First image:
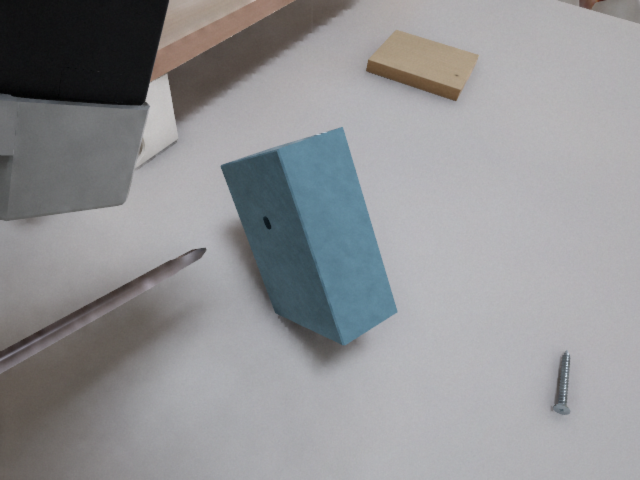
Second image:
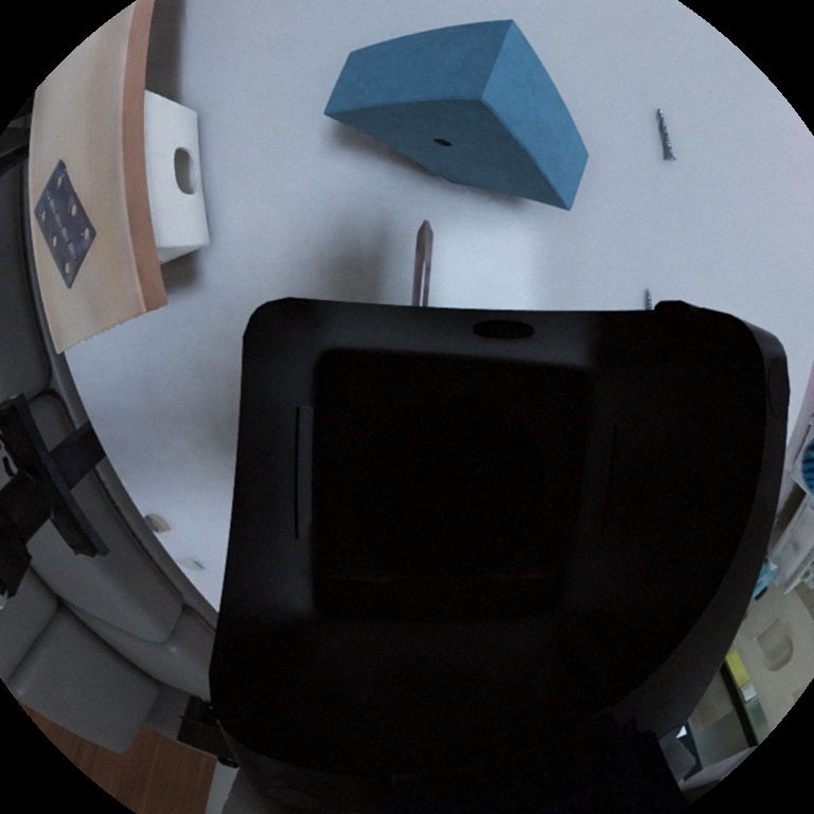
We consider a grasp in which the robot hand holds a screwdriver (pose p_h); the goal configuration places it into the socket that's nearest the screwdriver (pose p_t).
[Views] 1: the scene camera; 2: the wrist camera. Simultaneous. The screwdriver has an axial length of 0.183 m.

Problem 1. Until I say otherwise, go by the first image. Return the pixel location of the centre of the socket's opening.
(267, 222)

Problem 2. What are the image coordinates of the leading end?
(205, 248)

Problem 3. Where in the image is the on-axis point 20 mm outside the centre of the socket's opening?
(220, 242)

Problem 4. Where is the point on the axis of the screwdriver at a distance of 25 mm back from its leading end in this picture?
(142, 283)

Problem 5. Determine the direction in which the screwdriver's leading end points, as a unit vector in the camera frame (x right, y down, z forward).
[0.62, -0.43, 0.65]

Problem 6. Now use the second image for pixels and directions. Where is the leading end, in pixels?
(426, 220)

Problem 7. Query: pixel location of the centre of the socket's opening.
(442, 142)

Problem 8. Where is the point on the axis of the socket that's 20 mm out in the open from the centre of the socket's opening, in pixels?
(422, 197)

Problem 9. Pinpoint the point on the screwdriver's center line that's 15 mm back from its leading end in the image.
(422, 268)

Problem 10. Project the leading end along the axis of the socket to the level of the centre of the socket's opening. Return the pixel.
(454, 141)

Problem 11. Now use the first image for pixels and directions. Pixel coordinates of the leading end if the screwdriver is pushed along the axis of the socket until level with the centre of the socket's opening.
(271, 220)

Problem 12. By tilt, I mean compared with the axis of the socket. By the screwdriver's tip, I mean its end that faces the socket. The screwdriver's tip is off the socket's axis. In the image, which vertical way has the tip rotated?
Up

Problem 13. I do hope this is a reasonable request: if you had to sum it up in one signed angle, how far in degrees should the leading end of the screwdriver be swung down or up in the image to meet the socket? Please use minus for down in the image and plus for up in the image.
-5.6°

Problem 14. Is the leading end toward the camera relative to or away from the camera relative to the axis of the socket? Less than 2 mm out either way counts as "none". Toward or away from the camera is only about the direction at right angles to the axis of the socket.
toward

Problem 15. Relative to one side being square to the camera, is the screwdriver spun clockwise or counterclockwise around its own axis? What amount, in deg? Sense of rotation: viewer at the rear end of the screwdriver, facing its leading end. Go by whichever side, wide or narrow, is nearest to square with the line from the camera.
Hard to tell from this view: somewhere between 21.0 degrees clockwise and 15.0 degrees counterclockwise. A closer look or another angle would help.

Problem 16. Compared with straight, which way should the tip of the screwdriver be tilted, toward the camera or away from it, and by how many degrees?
Toward the camera, 14.7°

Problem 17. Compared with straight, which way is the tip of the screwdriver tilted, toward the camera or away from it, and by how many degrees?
Away from the camera, 14.7°
